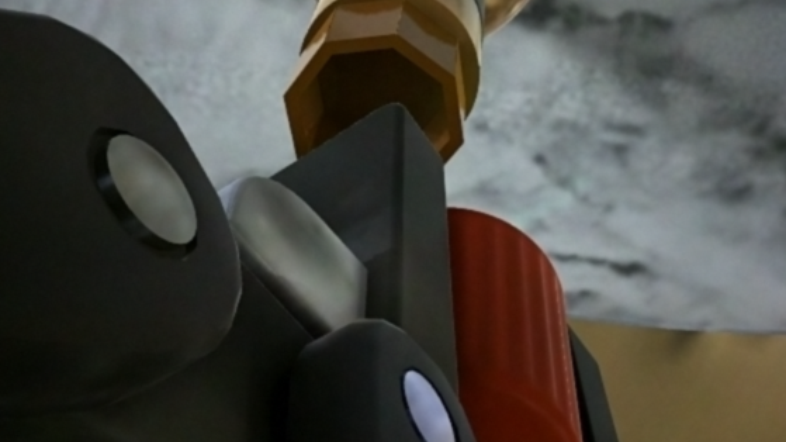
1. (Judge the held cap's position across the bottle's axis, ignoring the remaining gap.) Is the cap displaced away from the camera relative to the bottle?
Yes
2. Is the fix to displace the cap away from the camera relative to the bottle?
No
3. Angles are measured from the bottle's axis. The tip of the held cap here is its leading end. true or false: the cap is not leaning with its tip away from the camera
false
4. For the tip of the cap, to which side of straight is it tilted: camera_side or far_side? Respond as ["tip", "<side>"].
["tip", "far_side"]
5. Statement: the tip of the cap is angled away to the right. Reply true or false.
false
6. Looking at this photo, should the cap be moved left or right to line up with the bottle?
It should be moved left.
